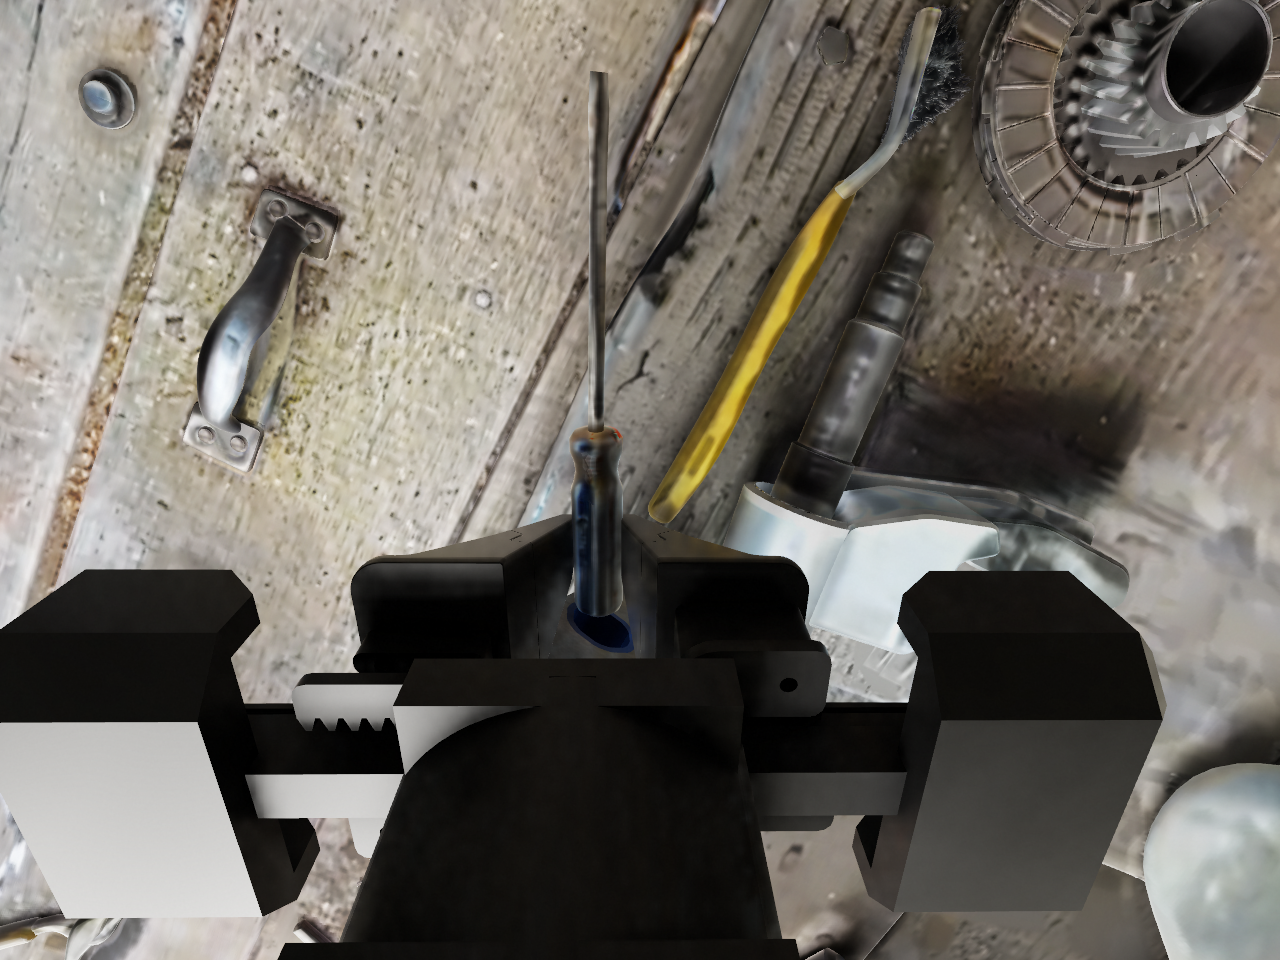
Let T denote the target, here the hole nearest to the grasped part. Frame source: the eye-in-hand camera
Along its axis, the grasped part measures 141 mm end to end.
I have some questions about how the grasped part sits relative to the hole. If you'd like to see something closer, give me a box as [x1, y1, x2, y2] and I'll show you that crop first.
[500, 450, 780, 730]
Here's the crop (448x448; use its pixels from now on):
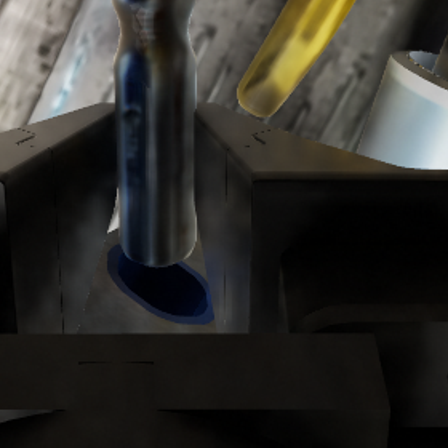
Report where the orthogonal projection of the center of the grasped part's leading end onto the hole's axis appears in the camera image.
(174, 261)
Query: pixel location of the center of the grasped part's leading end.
(157, 254)
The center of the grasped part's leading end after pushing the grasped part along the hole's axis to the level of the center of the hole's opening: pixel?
(146, 276)
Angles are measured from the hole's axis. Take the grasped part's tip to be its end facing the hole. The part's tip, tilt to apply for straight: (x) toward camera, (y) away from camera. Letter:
x
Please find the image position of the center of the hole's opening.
(162, 282)
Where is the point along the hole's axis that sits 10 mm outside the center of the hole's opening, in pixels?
(186, 240)
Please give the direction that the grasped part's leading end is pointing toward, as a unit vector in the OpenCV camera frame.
[-0.02, 0.93, 0.38]
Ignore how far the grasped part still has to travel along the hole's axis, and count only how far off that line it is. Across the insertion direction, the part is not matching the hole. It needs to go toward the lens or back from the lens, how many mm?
Back from the lens, 1 mm.
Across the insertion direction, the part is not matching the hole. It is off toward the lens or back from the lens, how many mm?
Toward the lens, 1 mm.
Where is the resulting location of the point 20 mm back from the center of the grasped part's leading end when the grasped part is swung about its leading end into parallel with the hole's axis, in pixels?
(206, 168)
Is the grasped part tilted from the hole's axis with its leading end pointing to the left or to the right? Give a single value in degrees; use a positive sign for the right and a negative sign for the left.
24.8
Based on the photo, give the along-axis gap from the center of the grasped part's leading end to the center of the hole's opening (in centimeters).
0.5 cm
